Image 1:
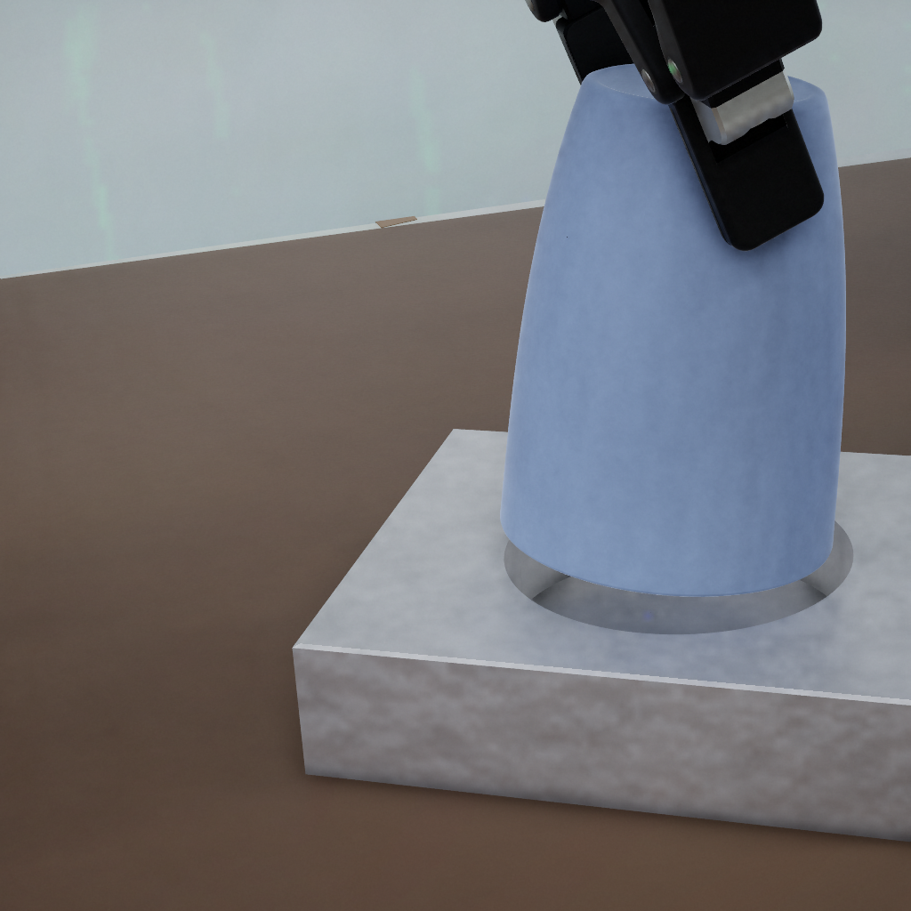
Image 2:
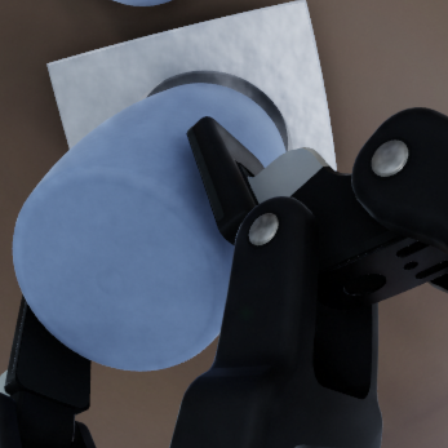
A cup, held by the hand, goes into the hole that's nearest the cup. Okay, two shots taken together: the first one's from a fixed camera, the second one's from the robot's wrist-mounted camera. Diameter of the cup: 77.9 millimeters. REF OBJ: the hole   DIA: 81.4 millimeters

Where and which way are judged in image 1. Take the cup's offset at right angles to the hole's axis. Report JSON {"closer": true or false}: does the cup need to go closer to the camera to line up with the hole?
{"closer": true}

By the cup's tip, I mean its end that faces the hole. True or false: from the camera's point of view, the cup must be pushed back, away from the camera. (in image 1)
False

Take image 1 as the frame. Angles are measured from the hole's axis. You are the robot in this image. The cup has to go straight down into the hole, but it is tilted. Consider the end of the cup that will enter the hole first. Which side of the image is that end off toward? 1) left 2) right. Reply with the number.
1

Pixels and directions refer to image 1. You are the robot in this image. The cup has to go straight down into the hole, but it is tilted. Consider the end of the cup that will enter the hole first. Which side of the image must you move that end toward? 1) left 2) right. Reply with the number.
2

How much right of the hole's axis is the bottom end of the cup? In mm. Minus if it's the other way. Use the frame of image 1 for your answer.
-3

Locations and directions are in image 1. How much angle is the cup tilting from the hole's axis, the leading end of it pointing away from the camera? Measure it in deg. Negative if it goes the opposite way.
-3

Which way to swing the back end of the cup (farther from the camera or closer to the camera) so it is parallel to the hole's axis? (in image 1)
Closer
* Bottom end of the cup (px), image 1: (665, 528)
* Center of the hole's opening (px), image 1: (677, 550)
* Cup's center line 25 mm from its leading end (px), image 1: (673, 428)
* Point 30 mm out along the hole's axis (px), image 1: (674, 433)
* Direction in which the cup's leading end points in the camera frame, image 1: [-0.04, 0.93, 0.36]
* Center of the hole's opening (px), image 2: (204, 159)
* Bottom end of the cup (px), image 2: (200, 169)
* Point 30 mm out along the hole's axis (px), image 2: (197, 181)
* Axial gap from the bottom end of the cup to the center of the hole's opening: 5 mm
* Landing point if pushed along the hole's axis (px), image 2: (201, 166)
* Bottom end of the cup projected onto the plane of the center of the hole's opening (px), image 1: (665, 546)
